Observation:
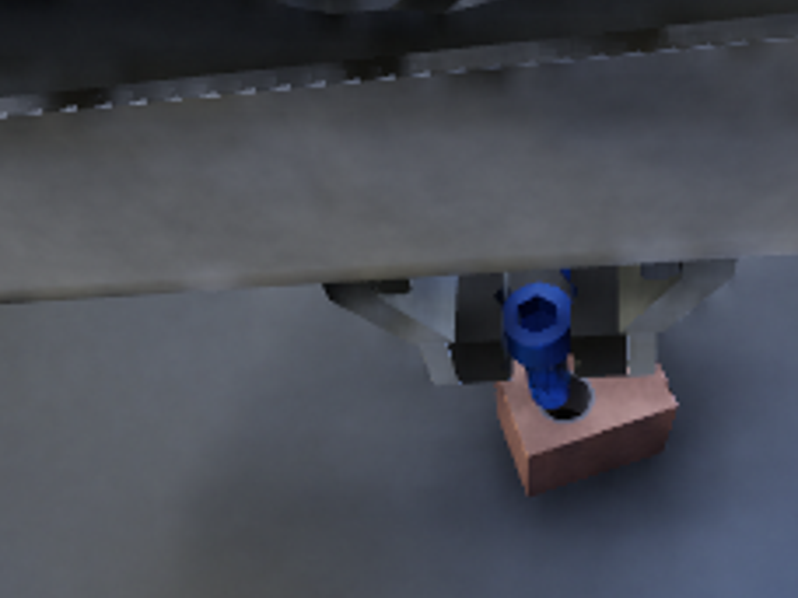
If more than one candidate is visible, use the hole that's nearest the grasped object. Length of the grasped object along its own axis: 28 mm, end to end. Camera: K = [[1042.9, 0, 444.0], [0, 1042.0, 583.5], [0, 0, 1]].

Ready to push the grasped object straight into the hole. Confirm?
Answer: No. Swing the grasped object's rear end 5 degrees to the right and 4 degrees toward the viewer, pivoting on its bottom. Shift the grasped object 2.9 mm to the right. Then slide it straight in.
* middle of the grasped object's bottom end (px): (551, 391)
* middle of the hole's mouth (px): (565, 397)
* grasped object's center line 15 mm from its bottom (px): (545, 352)
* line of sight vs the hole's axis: 24 degrees
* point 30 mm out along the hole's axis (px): (570, 326)
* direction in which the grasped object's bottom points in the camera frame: [0.17, 0.31, 0.93]
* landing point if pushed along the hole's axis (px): (551, 396)
